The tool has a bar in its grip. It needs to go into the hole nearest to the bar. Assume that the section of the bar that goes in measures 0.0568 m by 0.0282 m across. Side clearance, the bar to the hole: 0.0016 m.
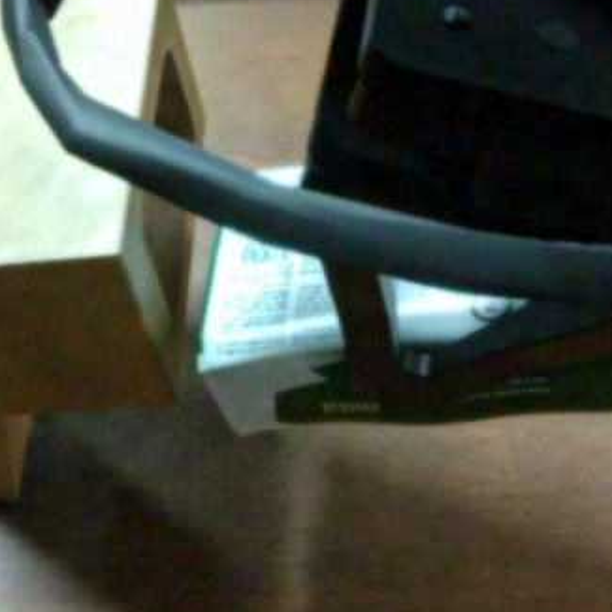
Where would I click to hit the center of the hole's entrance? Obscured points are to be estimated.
[170, 175]

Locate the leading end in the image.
[229, 295]

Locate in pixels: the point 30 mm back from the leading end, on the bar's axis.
[365, 283]

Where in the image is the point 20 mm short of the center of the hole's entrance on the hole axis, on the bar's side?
[261, 165]

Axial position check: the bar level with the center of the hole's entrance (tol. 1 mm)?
No

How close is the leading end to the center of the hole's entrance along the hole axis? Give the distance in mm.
10.5 mm

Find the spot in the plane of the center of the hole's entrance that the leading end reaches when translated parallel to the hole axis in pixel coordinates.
[182, 299]

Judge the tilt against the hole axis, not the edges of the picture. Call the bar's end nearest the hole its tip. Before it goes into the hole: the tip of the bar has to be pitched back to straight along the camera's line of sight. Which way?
Toward the lens

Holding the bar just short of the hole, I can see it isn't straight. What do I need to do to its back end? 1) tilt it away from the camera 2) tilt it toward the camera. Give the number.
1

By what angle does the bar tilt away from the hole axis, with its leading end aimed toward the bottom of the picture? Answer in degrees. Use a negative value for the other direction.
1

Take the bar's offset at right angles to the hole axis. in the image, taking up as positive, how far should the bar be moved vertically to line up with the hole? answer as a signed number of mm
+27.0 mm

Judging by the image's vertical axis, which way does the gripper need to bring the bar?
Up
